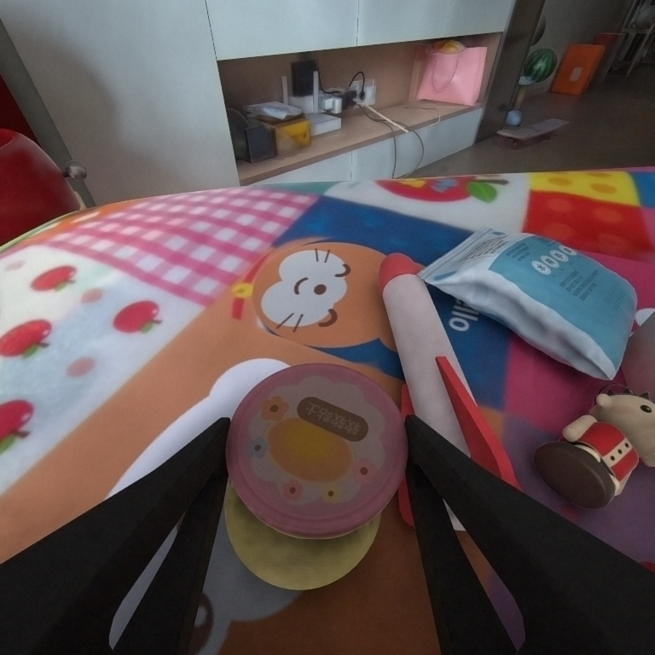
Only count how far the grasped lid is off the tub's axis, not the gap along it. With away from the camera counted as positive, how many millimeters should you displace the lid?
-11.5 mm
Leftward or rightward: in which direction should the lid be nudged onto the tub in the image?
Leftward
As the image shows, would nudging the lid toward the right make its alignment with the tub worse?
Yes
